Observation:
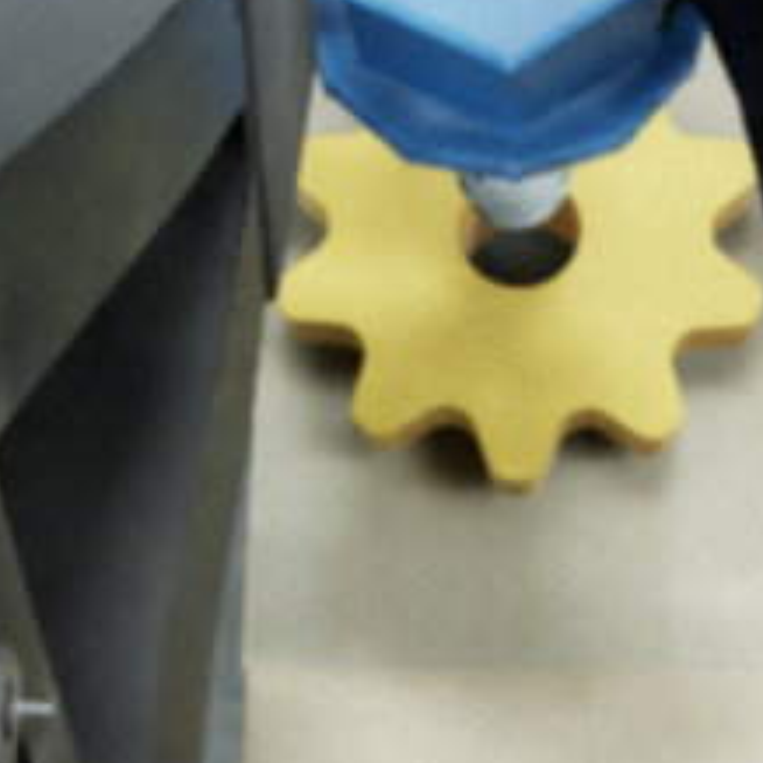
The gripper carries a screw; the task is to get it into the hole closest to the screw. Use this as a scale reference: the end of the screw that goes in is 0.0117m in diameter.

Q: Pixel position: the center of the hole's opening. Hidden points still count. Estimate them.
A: [519, 228]

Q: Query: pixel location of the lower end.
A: [517, 183]

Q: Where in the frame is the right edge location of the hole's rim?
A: [580, 226]

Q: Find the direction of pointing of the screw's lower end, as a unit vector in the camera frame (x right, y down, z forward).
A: [0.04, 0.40, 0.92]

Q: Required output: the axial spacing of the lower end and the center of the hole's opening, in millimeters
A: 9.6 mm

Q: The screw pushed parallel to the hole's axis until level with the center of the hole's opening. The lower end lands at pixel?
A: [518, 212]

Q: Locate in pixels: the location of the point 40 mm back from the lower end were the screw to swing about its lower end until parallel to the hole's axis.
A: [512, 21]

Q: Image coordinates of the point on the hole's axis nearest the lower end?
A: [518, 198]

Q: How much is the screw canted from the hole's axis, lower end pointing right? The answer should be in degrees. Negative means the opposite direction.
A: 0

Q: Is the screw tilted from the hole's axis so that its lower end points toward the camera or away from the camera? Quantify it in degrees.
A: Toward, 1°

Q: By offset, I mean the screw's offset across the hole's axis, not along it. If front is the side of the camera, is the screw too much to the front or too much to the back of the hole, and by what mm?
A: Too much to the back, 1.7 mm.

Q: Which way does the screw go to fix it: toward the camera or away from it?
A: Toward the camera, 1.7 mm.

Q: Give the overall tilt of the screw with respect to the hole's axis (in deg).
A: 1°
